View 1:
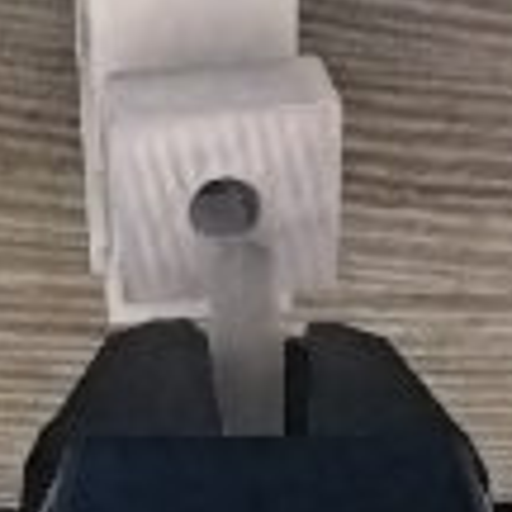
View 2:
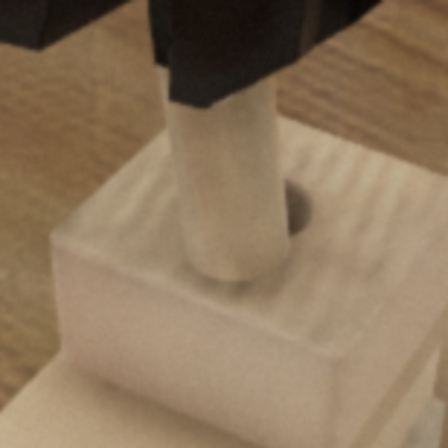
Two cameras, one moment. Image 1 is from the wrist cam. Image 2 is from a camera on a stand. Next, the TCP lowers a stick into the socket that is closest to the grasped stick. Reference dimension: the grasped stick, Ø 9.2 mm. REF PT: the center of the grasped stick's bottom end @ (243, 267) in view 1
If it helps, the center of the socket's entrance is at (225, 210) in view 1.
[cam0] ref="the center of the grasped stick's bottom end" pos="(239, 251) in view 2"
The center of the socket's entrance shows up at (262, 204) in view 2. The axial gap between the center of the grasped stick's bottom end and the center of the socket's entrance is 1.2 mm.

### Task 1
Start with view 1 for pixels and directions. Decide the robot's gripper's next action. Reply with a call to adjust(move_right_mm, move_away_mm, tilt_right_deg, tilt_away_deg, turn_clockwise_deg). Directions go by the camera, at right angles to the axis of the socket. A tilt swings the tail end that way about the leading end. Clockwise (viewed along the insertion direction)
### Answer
adjust(-0.5, -8.8, 7, 1, 0)
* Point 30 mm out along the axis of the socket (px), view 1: (259, 340)
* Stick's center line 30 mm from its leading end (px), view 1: (247, 405)
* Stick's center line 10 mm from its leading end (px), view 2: (227, 159)
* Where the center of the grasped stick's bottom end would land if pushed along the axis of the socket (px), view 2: (239, 262)
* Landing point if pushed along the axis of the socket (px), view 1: (242, 262)

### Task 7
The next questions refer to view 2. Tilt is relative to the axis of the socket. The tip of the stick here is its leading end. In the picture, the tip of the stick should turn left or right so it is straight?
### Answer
left

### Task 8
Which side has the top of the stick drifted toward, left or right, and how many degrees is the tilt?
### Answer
Left, 7°
